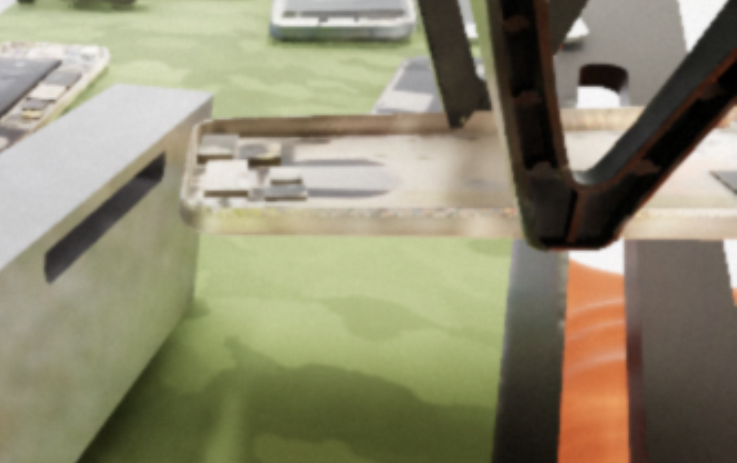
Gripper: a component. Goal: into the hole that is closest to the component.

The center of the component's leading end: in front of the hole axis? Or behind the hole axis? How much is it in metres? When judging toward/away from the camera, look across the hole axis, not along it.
0.025 m behind
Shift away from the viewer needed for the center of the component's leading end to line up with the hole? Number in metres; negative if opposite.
-0.025
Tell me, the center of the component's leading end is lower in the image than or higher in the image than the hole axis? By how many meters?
0.011 m higher
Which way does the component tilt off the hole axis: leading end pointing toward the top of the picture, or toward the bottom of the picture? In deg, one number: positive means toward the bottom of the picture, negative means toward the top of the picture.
9
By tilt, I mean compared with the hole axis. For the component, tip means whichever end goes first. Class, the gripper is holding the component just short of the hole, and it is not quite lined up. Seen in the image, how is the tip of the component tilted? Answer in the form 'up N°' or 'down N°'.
down 9°
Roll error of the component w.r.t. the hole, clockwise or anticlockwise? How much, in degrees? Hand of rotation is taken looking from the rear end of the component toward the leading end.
1° anticlockwise
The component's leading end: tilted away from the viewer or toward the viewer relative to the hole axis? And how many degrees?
13° toward
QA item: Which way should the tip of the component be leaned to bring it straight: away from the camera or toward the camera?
The tip should be leaned 13° away from the camera.
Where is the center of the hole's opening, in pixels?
(113, 210)
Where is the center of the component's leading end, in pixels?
(184, 169)
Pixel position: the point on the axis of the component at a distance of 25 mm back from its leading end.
(293, 168)
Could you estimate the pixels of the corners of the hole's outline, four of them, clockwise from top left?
(44, 253), (166, 148), (164, 177), (44, 289)
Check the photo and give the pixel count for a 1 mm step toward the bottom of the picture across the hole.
4.6
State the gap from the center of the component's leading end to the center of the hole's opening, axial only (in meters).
0.007
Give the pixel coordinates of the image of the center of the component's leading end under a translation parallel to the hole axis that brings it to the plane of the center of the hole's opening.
(157, 165)
